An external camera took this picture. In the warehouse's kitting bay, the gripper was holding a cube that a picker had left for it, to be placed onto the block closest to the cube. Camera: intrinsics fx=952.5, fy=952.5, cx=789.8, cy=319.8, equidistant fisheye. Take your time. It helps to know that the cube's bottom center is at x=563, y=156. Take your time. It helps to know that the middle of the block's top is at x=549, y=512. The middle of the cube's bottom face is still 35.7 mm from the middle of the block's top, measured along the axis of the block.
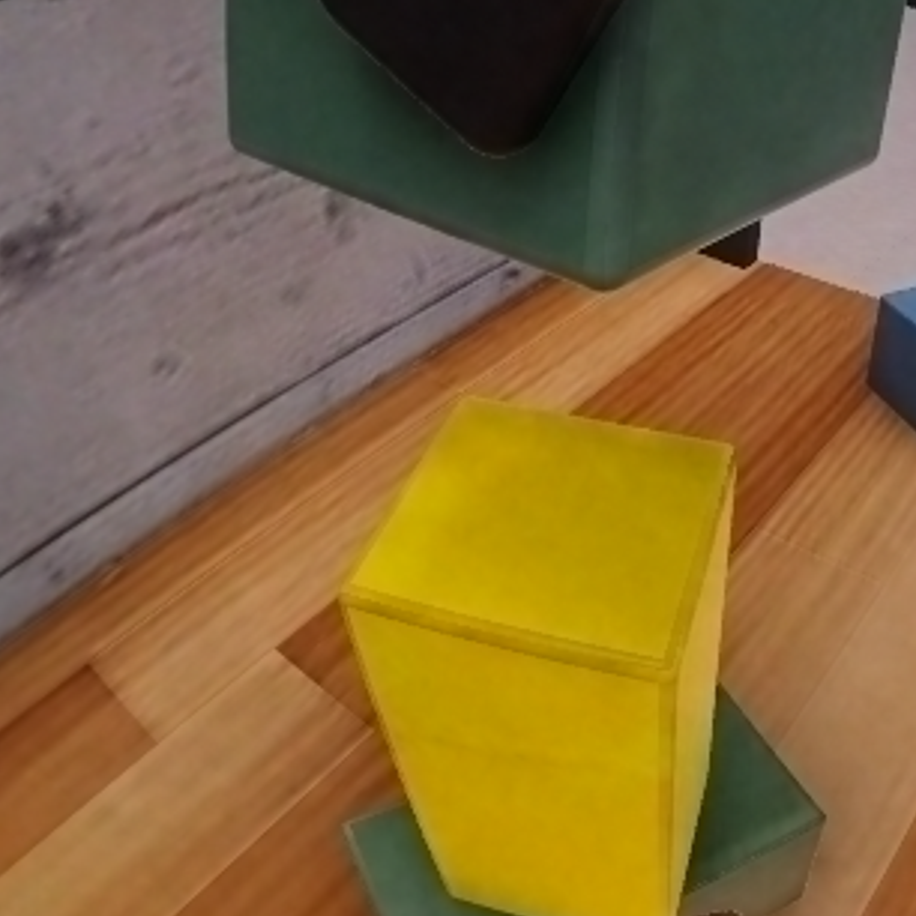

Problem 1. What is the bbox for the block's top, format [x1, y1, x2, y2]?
[329, 389, 739, 676]
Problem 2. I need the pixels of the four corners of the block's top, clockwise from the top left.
x=462, y=389, x=739, y=440, x=674, y=676, x=329, y=591
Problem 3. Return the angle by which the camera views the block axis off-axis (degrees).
46
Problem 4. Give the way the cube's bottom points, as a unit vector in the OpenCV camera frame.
[-0.14, 0.89, 0.43]
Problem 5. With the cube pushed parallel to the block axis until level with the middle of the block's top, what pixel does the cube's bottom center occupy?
x=575, y=574
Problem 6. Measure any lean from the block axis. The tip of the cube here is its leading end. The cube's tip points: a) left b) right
a
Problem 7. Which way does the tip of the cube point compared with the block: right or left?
Left
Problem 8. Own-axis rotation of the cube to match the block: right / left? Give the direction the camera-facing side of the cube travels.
right
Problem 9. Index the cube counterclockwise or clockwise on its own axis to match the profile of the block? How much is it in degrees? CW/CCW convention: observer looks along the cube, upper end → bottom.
21° counterclockwise
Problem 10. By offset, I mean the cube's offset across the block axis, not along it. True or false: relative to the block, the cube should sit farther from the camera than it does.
True
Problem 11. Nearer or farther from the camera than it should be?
nearer
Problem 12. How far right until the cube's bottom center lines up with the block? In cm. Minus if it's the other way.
-0.2
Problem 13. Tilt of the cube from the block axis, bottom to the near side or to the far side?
near side
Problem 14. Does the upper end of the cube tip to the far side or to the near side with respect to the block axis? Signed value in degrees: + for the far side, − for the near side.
+6
